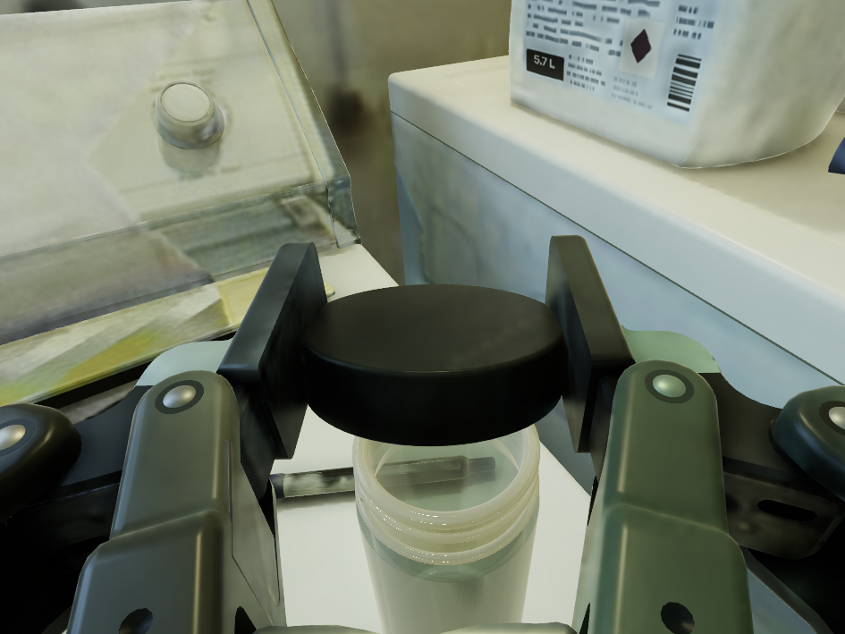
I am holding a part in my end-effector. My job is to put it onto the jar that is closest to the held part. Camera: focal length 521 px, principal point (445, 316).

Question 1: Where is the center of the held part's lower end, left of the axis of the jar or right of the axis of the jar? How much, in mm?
Left, 2.0 mm
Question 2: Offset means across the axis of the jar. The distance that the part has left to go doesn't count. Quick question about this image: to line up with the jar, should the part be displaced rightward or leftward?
It should be displaced rightward.
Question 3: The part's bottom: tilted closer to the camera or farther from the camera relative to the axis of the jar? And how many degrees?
Closer, 18.3 deg
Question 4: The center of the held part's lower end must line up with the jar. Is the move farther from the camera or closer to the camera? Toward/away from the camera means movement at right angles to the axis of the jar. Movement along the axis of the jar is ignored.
Farther
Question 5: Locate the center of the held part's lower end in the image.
(433, 377)
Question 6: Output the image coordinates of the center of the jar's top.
(445, 437)
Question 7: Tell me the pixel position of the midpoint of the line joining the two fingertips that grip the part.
(433, 273)
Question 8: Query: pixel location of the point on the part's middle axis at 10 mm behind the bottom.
(432, 332)
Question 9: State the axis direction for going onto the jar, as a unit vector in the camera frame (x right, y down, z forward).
[0.03, 0.79, 0.61]
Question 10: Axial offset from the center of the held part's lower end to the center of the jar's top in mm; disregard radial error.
22.1 mm
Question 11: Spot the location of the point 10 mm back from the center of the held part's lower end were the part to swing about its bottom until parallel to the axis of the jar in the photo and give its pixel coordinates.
(431, 340)
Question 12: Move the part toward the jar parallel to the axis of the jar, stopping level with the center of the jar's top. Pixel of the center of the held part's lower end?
(437, 447)
